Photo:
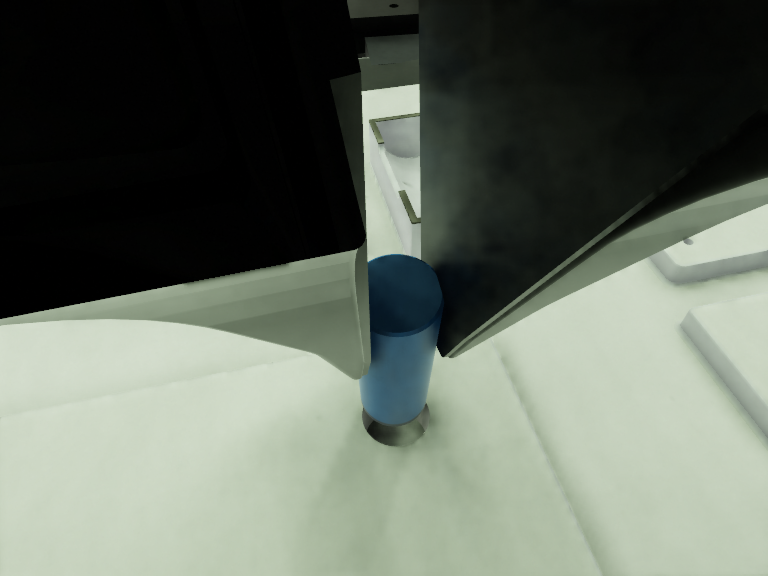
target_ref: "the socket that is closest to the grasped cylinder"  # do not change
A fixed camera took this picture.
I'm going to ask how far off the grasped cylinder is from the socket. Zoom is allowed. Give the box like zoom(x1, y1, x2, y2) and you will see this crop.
zoom(200, 140, 560, 500)
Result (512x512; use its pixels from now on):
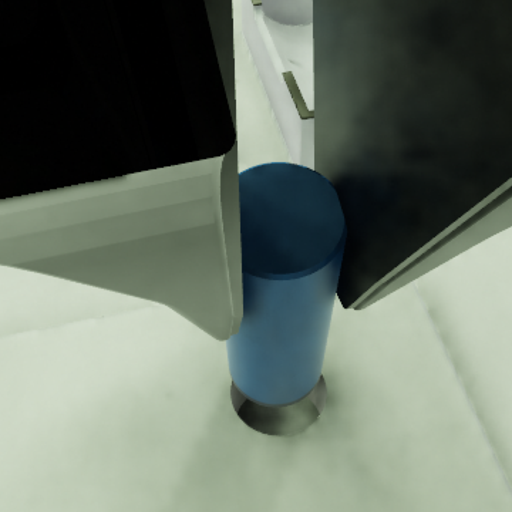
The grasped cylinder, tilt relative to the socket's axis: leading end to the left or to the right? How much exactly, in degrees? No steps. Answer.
1° left
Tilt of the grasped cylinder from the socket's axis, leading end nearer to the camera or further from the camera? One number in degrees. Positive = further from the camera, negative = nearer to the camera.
12
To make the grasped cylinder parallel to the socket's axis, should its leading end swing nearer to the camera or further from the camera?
nearer
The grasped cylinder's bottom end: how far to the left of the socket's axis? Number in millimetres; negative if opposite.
0.6
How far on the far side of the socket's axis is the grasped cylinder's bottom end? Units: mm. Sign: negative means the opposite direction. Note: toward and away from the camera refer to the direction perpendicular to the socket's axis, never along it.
2.0
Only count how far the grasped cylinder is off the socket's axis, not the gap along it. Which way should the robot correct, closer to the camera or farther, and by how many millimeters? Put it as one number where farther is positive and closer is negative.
-2.0 mm
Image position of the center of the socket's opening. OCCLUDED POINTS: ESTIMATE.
[278, 390]
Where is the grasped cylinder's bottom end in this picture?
[275, 362]
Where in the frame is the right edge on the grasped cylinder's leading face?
[322, 362]
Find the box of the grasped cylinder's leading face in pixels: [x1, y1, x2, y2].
[228, 318, 322, 408]
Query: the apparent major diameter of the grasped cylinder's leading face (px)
94
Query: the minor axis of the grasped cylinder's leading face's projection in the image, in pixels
89
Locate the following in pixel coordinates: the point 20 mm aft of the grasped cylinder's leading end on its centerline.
[277, 316]
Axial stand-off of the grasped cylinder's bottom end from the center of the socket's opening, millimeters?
6.2 mm
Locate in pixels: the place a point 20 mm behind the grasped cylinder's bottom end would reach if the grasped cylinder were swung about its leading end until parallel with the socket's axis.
[275, 293]
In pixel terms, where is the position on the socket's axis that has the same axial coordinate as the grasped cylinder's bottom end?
[278, 372]
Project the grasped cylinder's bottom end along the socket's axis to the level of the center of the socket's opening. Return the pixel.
[275, 380]
